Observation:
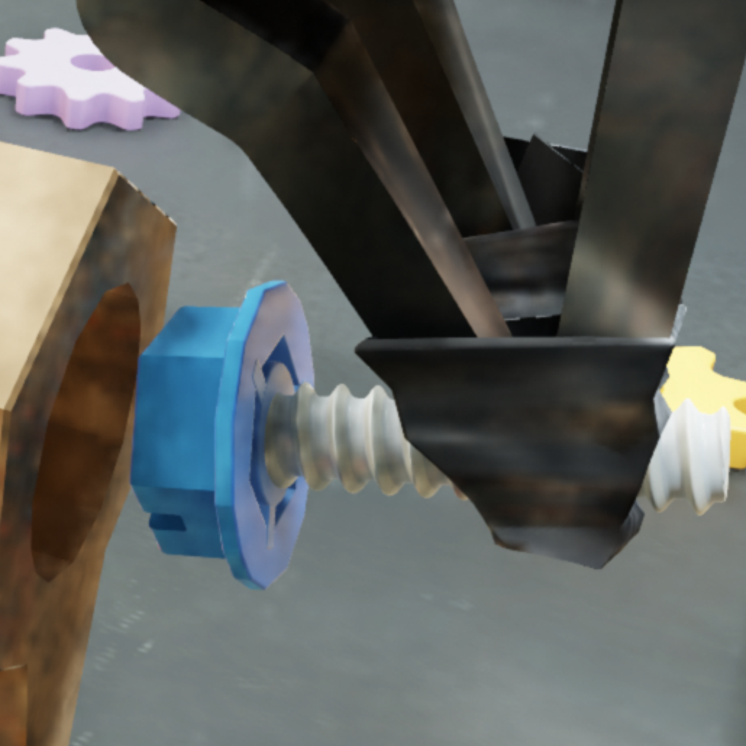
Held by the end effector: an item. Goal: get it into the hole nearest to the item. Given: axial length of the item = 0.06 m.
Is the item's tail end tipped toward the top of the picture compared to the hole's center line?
yes
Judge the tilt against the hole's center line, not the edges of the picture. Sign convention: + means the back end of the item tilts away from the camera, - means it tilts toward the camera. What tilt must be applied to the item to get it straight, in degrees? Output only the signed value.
+7
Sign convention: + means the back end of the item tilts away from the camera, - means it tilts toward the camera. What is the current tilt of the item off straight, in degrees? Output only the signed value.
-7
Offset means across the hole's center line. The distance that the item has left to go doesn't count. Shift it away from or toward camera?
Away
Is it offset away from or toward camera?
Toward
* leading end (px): [166, 429]
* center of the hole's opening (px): [88, 432]
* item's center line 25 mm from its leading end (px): [385, 440]
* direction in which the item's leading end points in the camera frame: [-0.93, -0.05, 0.35]
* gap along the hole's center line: 9.1 mm
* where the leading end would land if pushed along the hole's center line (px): [91, 409]
